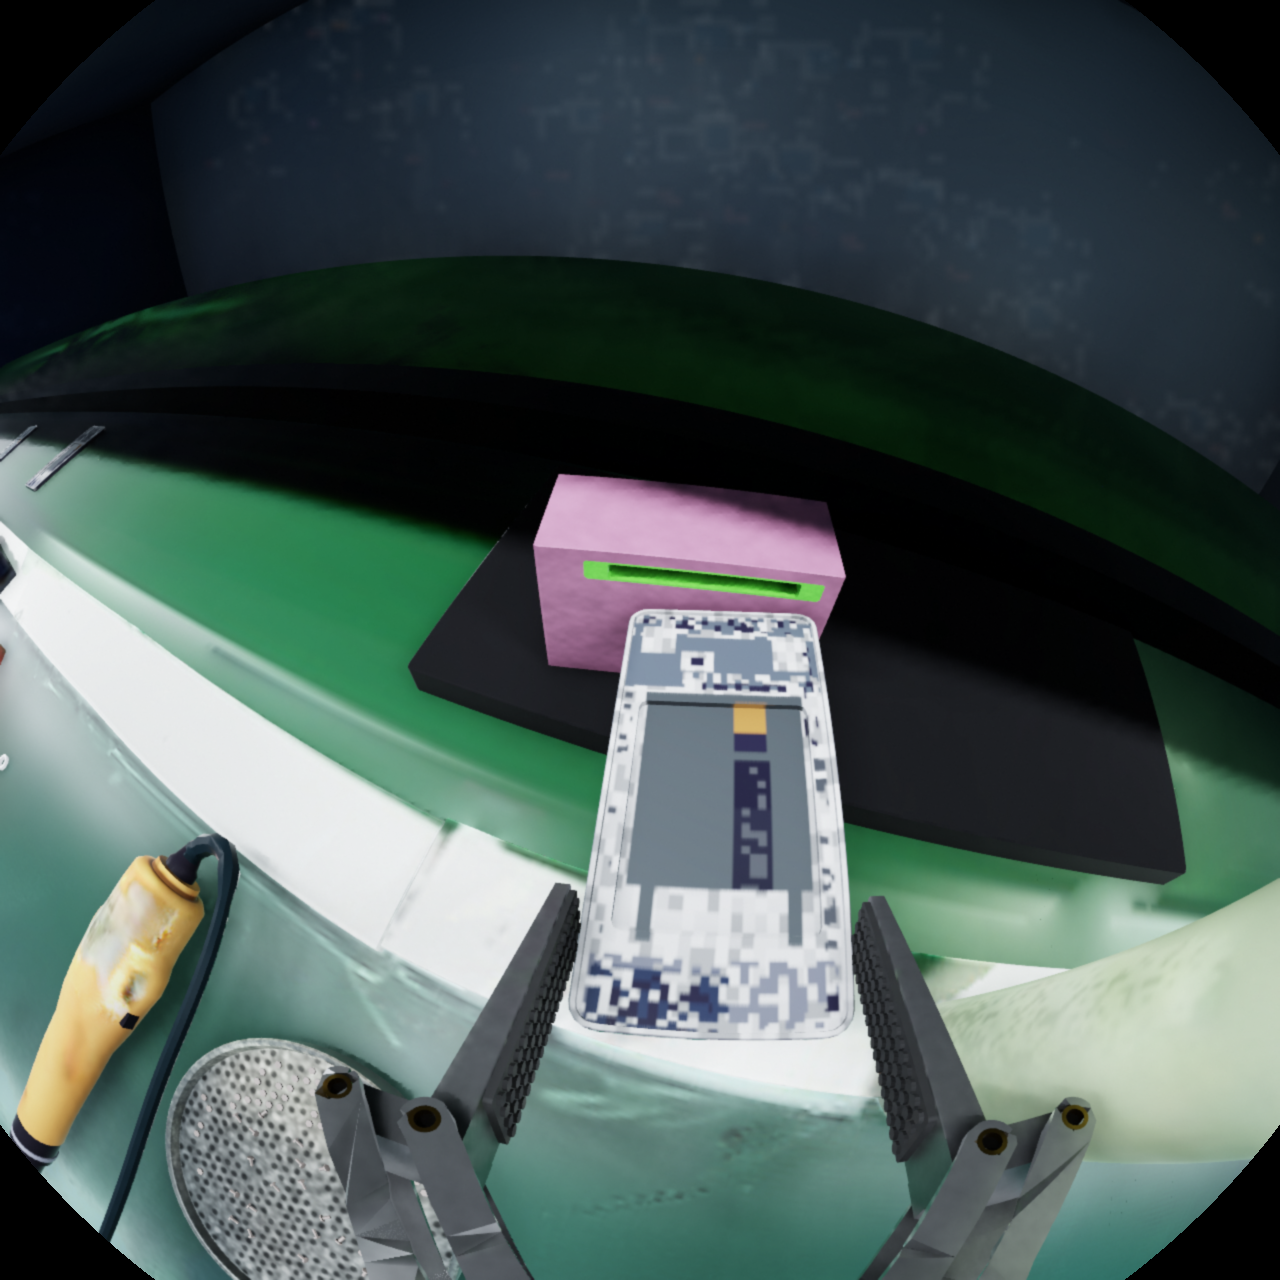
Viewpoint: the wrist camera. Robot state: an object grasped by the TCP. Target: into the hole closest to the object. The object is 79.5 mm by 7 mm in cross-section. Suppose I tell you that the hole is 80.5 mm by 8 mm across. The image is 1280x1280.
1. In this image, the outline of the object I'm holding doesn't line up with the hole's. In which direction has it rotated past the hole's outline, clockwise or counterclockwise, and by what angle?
Counterclockwise, 6°.

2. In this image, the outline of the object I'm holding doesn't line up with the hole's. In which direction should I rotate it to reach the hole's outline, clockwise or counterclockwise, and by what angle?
Clockwise, 6°.

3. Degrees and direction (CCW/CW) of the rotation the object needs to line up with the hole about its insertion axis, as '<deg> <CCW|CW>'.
6 CW

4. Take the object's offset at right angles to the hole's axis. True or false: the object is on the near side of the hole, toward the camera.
False

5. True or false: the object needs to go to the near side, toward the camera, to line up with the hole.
True

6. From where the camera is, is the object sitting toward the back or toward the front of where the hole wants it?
back

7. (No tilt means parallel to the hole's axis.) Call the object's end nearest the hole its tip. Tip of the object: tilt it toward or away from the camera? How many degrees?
Toward, 4°

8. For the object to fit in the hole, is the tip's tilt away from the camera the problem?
Yes

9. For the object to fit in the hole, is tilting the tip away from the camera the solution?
No

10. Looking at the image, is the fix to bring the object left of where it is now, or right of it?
The fix is to bring it left.
